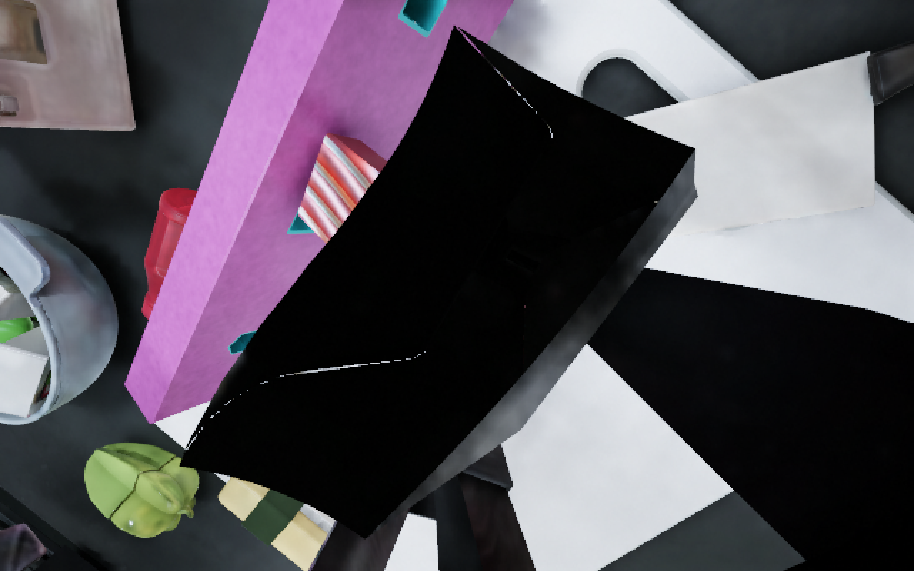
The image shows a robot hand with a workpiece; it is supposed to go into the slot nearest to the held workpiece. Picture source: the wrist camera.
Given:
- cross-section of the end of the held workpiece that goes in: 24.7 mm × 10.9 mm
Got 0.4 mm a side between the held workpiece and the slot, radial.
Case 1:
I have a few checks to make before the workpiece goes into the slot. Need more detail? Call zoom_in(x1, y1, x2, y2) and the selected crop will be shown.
zoom_in(210, 40, 460, 290)
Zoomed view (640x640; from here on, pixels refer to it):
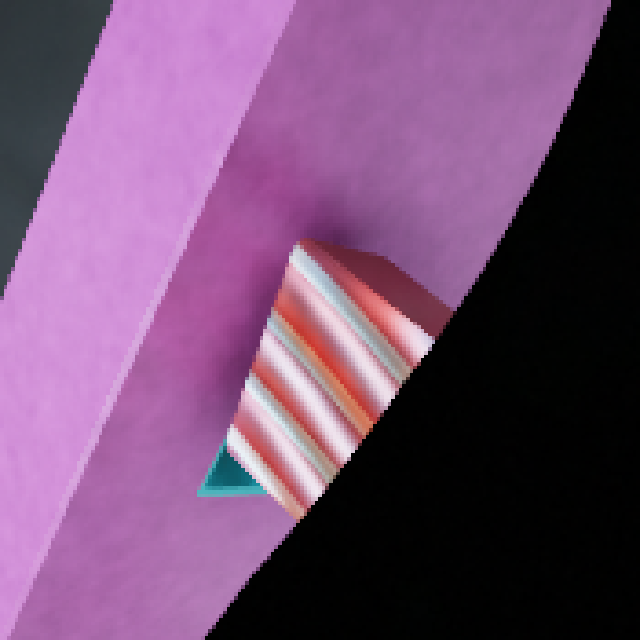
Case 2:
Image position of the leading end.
x=300, y=350
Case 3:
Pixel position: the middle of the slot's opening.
x=289, y=401
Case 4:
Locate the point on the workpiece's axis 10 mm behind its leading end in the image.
x=355, y=399
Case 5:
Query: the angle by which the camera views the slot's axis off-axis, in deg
55°
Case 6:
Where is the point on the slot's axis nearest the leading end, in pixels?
x=302, y=415
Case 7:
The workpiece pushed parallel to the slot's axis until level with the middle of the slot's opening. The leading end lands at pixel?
x=285, y=335
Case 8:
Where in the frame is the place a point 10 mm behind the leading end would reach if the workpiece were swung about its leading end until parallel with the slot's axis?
x=358, y=410
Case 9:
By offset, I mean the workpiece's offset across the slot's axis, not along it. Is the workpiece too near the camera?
Yes
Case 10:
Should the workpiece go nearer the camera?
No
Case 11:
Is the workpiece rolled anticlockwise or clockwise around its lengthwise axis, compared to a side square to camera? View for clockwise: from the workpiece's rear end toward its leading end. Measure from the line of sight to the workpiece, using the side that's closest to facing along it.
Anticlockwise
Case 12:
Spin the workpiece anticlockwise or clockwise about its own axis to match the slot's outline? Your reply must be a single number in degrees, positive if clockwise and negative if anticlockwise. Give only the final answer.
2
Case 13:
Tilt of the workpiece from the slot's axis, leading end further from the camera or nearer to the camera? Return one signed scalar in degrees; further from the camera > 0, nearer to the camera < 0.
9
